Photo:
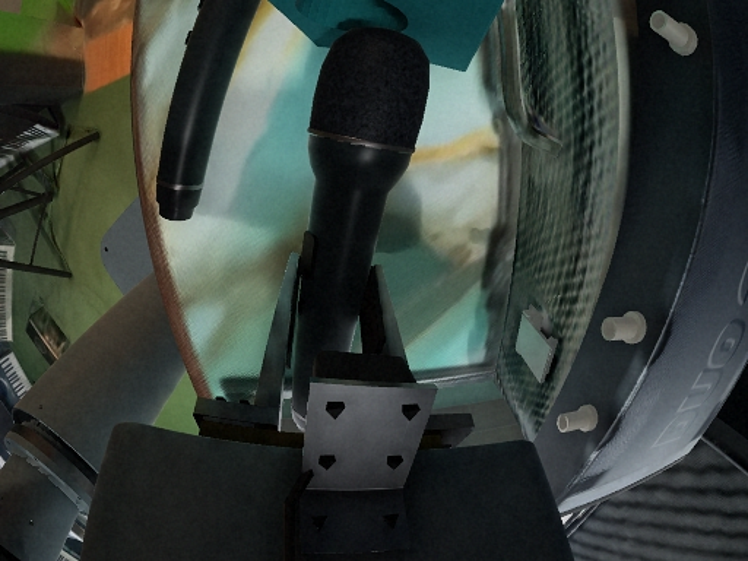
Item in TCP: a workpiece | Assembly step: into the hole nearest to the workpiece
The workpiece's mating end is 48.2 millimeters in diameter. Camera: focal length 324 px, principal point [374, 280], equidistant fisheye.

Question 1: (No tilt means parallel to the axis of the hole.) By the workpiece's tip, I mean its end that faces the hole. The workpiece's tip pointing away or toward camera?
toward

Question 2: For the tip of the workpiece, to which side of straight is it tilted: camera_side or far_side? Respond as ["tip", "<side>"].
["tip", "camera_side"]

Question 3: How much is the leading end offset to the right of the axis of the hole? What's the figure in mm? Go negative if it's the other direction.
+16.6

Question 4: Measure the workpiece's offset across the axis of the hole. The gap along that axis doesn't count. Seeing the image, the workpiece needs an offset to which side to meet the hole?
The left

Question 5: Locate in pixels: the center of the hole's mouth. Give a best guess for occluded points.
[351, 14]

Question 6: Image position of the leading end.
[386, 32]

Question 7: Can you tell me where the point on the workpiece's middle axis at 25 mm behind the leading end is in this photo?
[374, 83]

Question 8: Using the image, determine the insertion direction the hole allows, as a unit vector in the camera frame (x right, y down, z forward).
[0.21, -0.90, -0.39]

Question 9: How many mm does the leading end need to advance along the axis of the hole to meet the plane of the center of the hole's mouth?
5.6 mm

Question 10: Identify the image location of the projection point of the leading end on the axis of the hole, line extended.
[348, 25]

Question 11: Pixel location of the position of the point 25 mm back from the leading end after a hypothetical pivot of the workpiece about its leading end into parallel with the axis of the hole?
[374, 83]

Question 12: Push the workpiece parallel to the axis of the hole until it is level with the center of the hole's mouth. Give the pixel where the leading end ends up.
[389, 22]
